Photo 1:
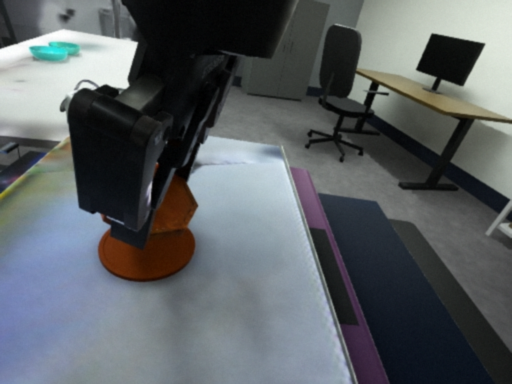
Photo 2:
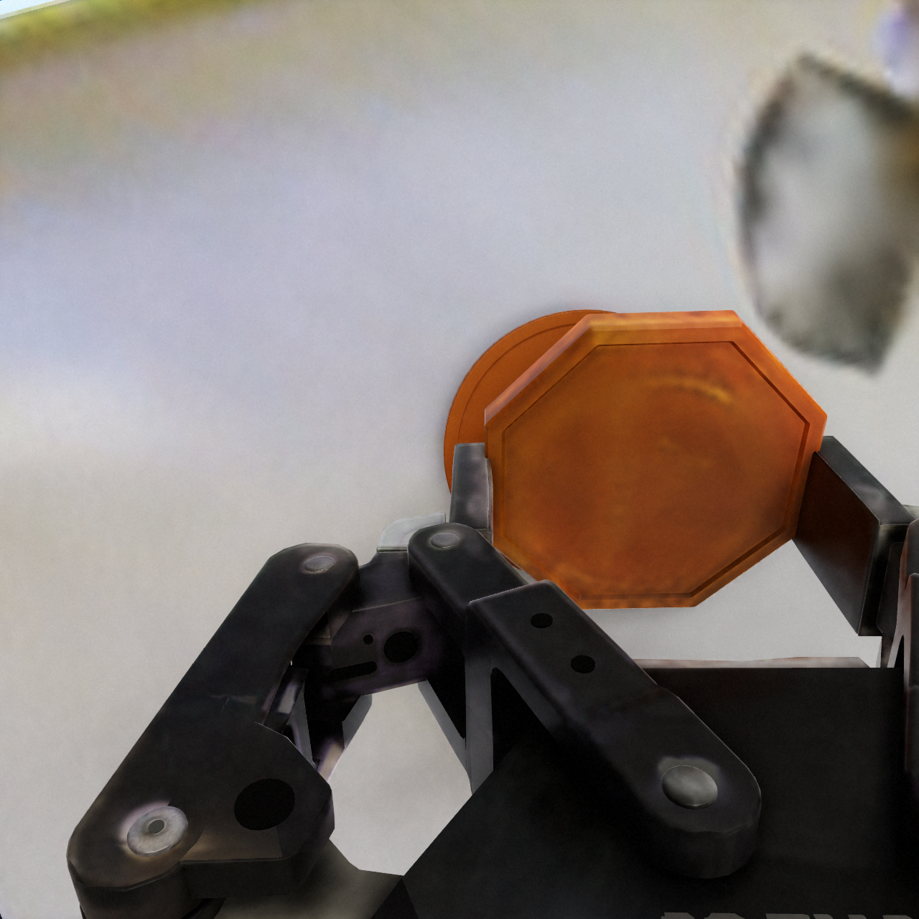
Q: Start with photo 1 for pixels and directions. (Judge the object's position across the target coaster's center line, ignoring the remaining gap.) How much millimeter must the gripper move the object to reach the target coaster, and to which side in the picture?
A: 1.5 mm to the right
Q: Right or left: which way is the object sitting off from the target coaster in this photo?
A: left
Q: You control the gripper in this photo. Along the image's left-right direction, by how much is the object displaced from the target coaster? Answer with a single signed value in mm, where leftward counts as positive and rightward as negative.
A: +1.5 mm
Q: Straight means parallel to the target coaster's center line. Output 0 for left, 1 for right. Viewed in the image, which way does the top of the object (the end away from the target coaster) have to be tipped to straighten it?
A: 0
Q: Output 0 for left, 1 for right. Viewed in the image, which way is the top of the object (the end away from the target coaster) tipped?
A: 1
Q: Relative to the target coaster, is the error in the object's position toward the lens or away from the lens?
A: Away from the lens
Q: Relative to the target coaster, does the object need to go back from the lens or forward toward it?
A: Forward toward the lens, 5.8 mm.
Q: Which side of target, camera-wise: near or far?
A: Far.
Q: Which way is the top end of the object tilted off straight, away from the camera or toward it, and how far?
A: Toward the camera, 14 degrees
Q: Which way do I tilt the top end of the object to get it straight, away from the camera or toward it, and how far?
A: Away from the camera, 14 degrees
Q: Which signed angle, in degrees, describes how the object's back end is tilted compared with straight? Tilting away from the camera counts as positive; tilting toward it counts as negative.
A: -14°
